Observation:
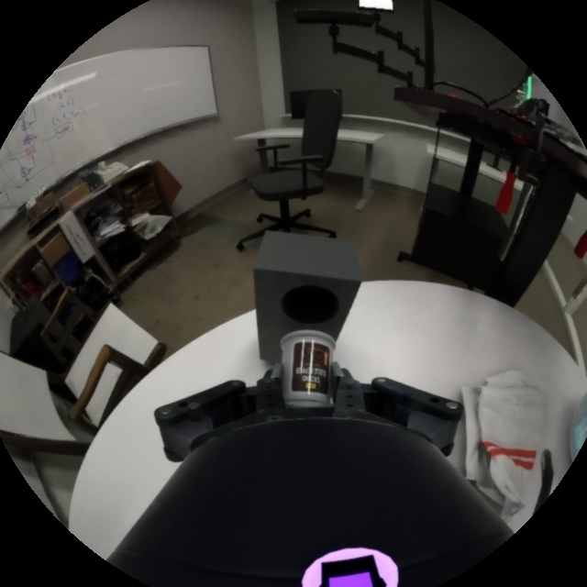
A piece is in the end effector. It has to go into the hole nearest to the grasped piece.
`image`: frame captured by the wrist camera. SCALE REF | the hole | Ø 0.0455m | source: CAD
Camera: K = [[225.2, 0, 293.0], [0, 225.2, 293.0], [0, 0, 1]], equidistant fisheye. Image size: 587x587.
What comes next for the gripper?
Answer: Swing the piece's back end 3° closer to the camera, pivoting on its leading end. Shift the piece 24.6 mm closer to the camera. Then guide it straight in.
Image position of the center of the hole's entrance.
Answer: [310, 306]
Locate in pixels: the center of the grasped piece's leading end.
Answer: [308, 343]
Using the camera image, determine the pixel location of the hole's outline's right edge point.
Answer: [339, 307]
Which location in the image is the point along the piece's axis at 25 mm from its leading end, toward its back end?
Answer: [306, 372]
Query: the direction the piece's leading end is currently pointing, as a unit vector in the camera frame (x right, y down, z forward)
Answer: [0.08, -0.76, 0.64]
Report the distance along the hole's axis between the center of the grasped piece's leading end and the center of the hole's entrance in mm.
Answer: 18.8 mm
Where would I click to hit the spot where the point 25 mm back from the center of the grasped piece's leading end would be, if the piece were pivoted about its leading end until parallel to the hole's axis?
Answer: [306, 371]
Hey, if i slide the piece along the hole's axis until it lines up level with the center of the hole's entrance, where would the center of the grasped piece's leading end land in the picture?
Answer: [309, 324]
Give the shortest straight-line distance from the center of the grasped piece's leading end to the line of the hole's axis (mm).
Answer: 24.6
